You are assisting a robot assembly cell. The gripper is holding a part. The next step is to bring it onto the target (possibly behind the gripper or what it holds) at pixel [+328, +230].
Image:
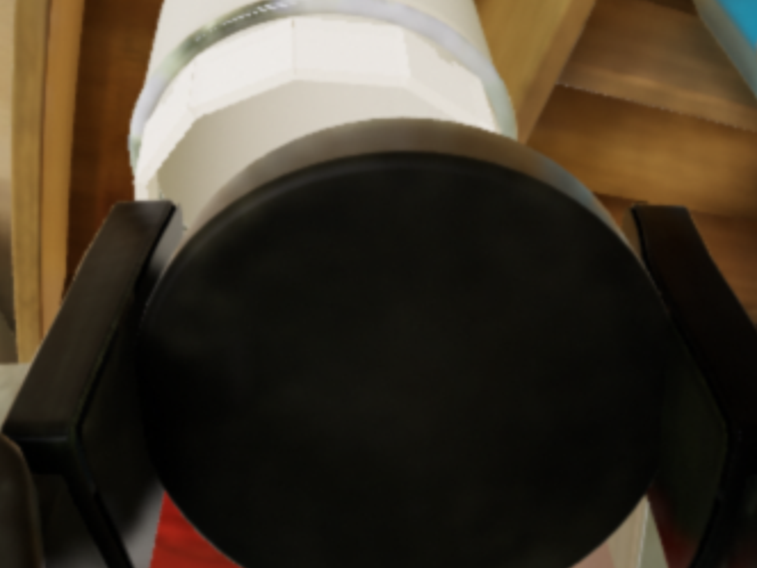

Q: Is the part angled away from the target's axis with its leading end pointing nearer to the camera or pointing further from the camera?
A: further
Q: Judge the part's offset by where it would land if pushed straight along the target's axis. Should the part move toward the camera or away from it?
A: toward
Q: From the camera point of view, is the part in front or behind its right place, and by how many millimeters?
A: Behind, 2 mm
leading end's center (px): (404, 356)
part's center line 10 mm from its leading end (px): (405, 407)
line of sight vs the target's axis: 45 degrees
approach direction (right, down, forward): [-0.13, -0.66, 0.74]
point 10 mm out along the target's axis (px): (332, 296)
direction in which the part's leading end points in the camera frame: [-0.05, -0.29, 0.96]
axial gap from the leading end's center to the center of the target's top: 17 mm
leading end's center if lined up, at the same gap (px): (336, 349)
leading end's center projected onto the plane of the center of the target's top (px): (388, 238)
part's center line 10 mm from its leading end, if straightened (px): (415, 438)
